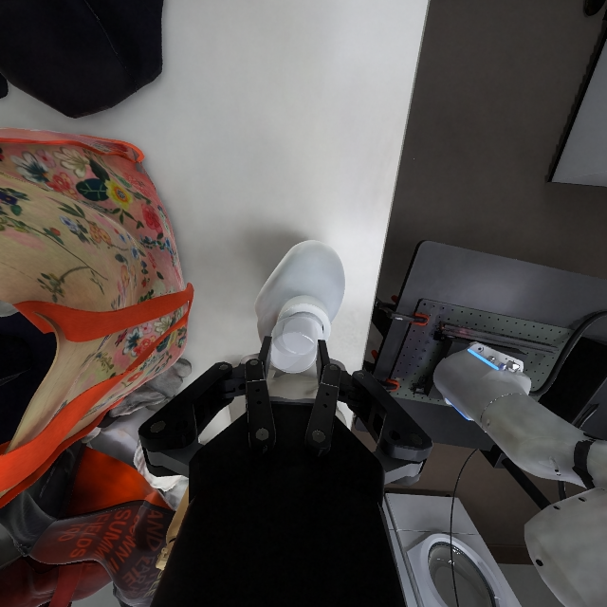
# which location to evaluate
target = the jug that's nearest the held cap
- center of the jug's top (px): [302, 335]
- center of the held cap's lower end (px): [294, 337]
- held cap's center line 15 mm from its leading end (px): [294, 346]
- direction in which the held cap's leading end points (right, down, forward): [-0.01, -0.39, 0.92]
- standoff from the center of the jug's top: 3.3 mm
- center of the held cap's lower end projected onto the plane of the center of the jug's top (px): [294, 335]
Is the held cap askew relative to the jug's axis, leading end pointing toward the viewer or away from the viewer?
toward
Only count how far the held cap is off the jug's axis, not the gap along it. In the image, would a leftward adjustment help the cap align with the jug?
No
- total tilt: 4 deg
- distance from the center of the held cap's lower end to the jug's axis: 7.8 mm
